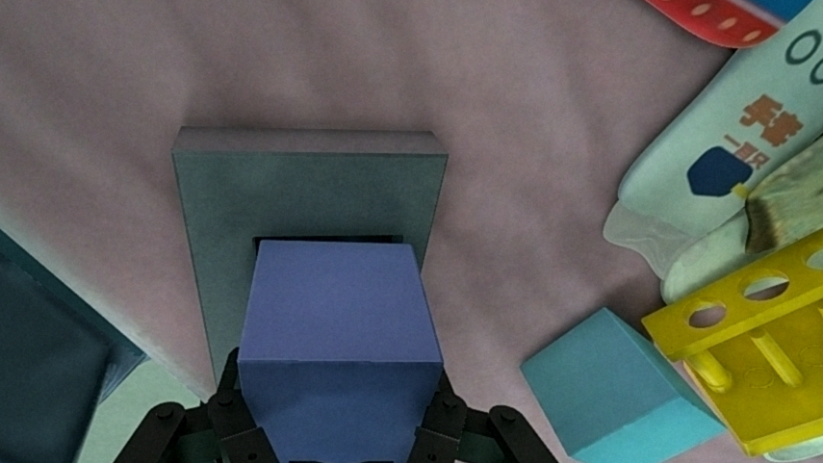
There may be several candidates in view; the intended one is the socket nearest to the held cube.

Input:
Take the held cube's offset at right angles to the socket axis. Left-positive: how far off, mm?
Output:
-3.3 mm
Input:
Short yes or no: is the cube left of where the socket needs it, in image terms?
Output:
No
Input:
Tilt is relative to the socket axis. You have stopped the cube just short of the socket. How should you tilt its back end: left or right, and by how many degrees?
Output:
Right, 5°
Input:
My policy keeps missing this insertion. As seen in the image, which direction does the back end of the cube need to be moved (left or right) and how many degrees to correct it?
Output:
Right, 5 degrees
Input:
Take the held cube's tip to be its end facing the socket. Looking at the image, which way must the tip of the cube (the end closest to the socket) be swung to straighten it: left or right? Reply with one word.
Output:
left
